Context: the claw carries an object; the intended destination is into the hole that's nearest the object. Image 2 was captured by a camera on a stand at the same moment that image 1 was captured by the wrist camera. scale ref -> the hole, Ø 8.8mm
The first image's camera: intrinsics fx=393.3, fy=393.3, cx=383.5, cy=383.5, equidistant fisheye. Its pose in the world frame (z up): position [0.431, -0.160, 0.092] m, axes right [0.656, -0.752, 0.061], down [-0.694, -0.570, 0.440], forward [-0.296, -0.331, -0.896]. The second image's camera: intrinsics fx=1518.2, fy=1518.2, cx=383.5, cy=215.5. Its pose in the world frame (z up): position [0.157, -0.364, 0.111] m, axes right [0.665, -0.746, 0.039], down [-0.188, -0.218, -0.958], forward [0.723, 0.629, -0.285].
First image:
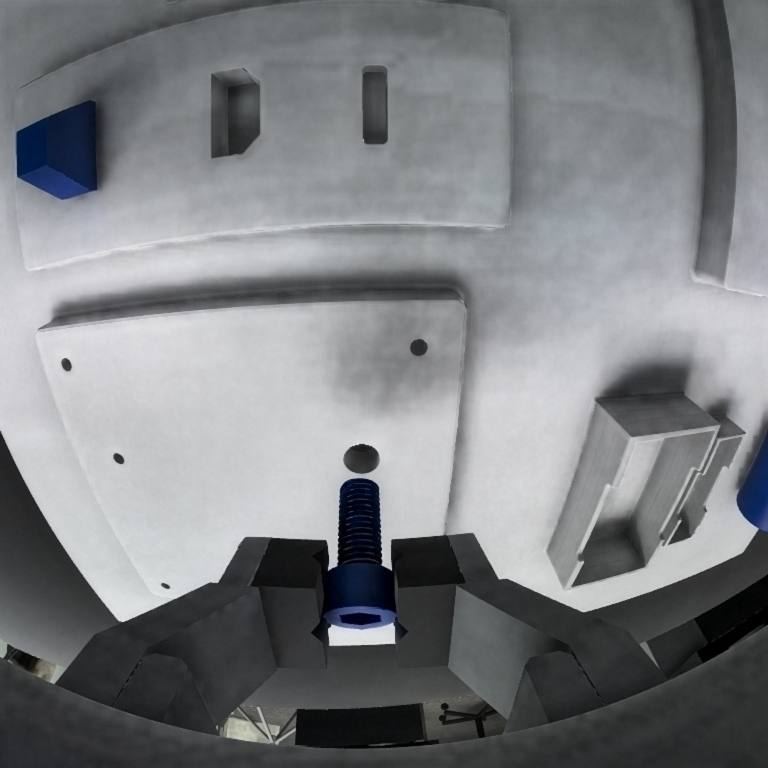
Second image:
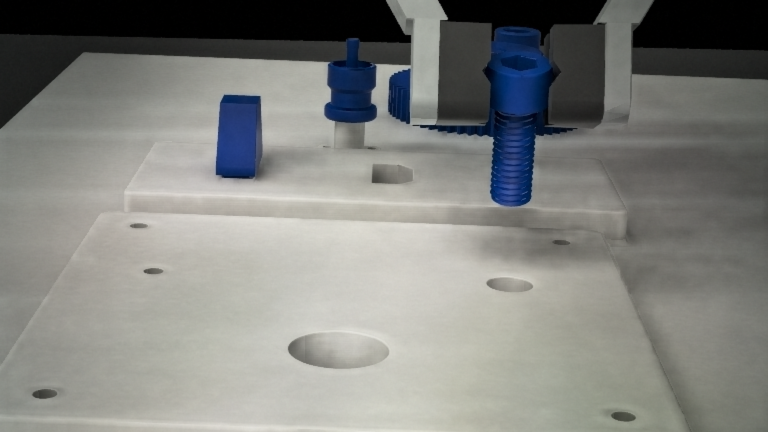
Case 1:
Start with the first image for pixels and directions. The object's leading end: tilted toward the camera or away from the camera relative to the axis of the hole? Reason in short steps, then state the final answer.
If it were straight, the object would be seen about 41° from end-on
It's seen about 53° from end-on
Its tail end leans 53 - 41 = 12° away from the camera, so its leading end points toward the camera
Final answer: Toward

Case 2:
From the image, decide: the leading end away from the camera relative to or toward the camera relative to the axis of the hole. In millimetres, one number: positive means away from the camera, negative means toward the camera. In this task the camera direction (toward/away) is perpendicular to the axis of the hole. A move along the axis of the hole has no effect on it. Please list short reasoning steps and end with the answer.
The first image: leading end at (359, 488), hole at (361, 459)
The second image: leading end at (510, 197), hole at (509, 284)
Let g be the gap along the axis, d the offset away from the first image's camera, and s the offset to the right in the first image
s ≈ -0.7 mm
In the first image it looks 6.0 mm out along the axis: 0.6 g + 0.8 d = 6.0
In the second image it looks 17.0 mm out along the axis: 0.95 g - 0.32 d + 0.02 s = 17.0
Solving: g = 16.3 mm, d = -4.7 mm
Final answer: -4.7

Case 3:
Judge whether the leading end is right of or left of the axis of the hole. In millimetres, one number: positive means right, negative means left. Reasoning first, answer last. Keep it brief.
Leading end at (359, 488), hole at (361, 459)
Gap along the axis ≈ 16.3 mm
Pushed straight in, it lands at (358, 443)
Its miss has a component of 2.7 px left
Scale that way ≈ 4.1 px/mm
Offset = 2.7 / 4.1 = 0.7 mm
Final answer: -0.7

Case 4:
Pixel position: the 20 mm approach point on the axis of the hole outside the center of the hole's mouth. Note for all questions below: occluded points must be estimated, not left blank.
(363, 517)

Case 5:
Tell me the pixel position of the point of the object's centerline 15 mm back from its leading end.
(359, 552)

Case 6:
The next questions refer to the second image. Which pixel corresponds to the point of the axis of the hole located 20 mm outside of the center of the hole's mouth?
(516, 185)

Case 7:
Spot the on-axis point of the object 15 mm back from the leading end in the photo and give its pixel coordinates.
(515, 127)

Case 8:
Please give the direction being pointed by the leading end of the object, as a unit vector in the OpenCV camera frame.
[-0.02, 0.88, 0.47]

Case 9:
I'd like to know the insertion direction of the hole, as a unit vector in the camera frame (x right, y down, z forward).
[-0.04, 0.96, 0.28]

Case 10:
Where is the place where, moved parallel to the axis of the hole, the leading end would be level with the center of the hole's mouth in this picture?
(505, 275)

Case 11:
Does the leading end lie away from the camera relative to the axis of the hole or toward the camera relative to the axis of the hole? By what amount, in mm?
4.7 mm away
